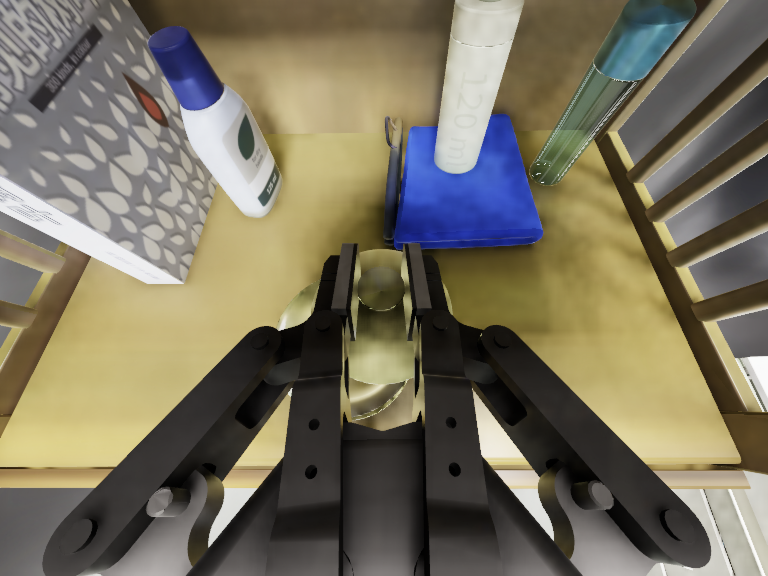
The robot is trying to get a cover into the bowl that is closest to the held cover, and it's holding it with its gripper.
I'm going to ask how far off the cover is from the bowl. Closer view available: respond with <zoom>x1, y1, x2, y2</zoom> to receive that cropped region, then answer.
<zoom>250, 190, 560, 500</zoom>
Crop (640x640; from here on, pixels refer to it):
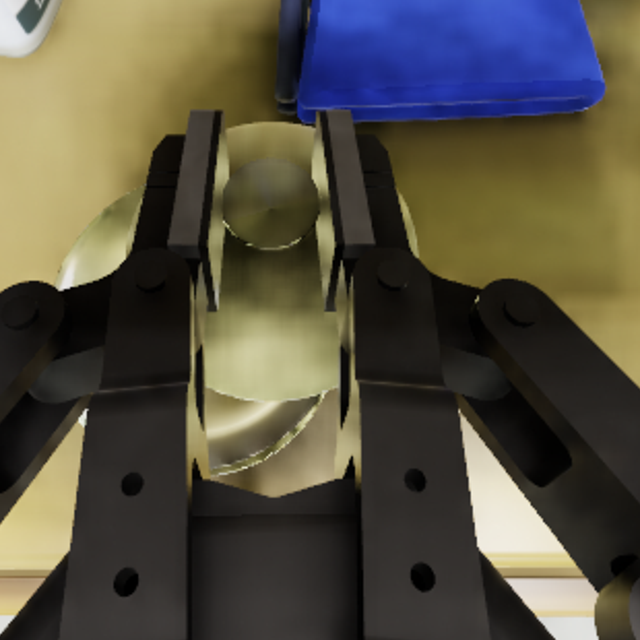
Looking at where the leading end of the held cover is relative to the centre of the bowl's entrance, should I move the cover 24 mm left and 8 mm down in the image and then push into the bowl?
Yes. It's already straight, so go ahead.
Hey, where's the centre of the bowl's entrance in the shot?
[193, 305]
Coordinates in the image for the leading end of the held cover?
[271, 247]
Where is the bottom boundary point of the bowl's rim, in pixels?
[184, 459]
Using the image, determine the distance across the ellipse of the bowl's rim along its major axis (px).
286 px
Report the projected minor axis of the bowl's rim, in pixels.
266 px
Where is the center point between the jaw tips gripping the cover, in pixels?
[270, 162]
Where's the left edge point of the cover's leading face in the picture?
[126, 247]
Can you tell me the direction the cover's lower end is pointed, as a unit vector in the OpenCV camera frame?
[0.00, 0.41, 0.91]
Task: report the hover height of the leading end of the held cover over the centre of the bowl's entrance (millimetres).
29 mm
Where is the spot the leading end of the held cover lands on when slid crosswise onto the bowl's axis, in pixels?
[175, 279]
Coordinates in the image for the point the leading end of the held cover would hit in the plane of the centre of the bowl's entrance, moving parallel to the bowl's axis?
[274, 278]
